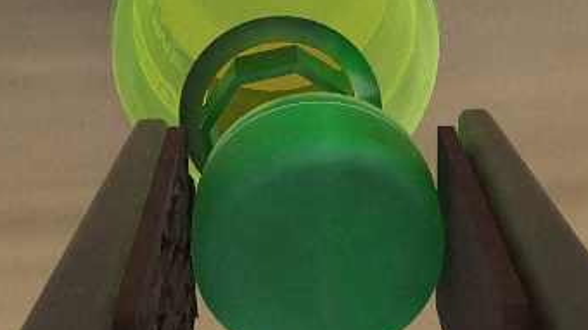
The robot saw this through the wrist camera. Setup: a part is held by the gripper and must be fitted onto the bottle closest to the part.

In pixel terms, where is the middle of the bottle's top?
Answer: (282, 143)

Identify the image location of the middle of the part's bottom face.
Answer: (315, 198)

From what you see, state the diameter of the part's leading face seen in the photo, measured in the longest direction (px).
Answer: 232 px

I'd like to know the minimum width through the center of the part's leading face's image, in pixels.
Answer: 206 px

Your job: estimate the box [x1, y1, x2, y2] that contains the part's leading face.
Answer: [198, 91, 429, 299]

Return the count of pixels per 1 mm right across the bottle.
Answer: 6.8

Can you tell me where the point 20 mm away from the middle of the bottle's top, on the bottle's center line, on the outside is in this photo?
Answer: (285, 193)

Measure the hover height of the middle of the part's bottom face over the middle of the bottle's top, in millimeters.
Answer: 27 mm

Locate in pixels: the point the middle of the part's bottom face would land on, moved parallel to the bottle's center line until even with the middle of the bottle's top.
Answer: (306, 130)

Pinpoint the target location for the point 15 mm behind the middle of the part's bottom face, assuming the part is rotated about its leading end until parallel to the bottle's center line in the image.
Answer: (321, 247)

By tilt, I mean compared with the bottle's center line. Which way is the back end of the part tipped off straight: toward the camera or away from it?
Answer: The back end is tipped away from the camera.

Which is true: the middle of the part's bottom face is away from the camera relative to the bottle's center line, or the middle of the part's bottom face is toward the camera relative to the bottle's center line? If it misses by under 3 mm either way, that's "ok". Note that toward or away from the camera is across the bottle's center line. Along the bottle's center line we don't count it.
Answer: ok

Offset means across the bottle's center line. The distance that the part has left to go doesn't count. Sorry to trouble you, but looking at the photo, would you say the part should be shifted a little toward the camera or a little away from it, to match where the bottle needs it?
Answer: away

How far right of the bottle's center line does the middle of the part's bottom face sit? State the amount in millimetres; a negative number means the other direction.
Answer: 4
